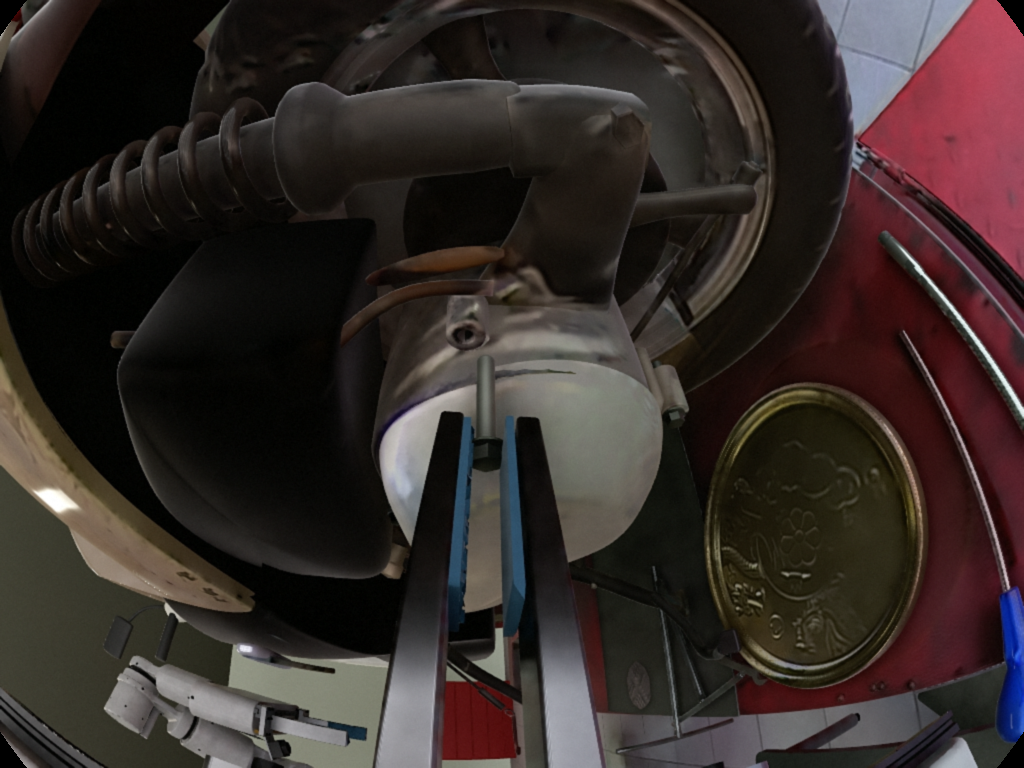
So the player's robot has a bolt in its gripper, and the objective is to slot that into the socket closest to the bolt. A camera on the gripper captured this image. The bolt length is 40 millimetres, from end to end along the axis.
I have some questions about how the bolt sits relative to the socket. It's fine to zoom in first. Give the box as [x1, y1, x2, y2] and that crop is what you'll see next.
[400, 290, 560, 450]
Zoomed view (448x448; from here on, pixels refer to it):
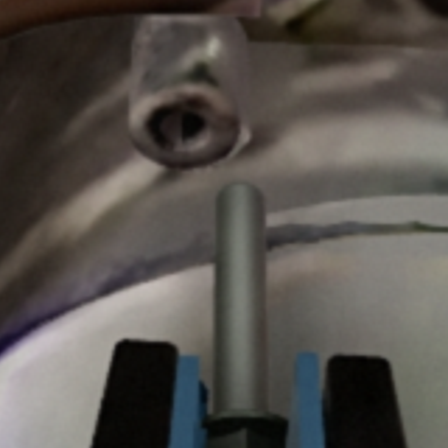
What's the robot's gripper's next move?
Move the bolt 7.1 mm left and 4.4 mm away from the camera. Then push it straight in.
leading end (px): (240, 196)
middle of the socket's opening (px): (184, 132)
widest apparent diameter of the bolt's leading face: 50 px
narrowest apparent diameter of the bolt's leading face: 34 px
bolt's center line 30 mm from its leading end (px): (241, 407)
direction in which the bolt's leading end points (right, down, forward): [-0.04, -0.77, 0.64]
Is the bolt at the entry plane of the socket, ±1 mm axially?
no
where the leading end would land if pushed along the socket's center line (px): (239, 108)
